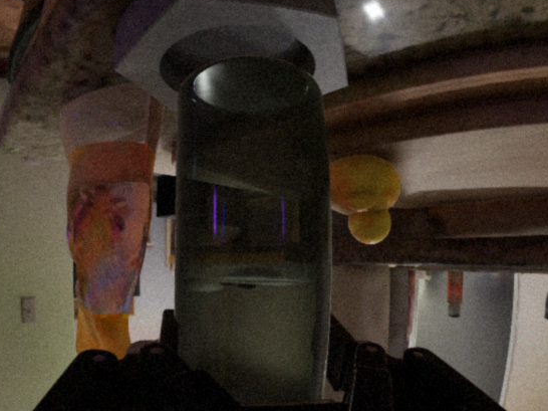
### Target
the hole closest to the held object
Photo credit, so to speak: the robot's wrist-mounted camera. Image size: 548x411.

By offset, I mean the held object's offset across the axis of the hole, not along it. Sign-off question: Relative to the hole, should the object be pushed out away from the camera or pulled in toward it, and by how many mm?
In toward the camera, 10 mm
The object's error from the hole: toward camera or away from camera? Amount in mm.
Away from camera, 10 mm.
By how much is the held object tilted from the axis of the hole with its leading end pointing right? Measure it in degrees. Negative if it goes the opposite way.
1
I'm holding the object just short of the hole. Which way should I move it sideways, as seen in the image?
Left.
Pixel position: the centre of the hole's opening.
(237, 71)
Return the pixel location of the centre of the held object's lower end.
(249, 88)
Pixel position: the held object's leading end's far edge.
(250, 114)
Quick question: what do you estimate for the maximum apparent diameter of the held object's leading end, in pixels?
128 px
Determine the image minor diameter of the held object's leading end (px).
61 px
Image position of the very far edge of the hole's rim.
(240, 104)
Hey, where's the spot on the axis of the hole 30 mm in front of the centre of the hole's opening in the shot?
(241, 129)
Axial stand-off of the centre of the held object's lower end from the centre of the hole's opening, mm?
4 mm
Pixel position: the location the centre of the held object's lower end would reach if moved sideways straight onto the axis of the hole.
(238, 77)
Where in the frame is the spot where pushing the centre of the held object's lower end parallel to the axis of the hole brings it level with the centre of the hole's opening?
(248, 81)
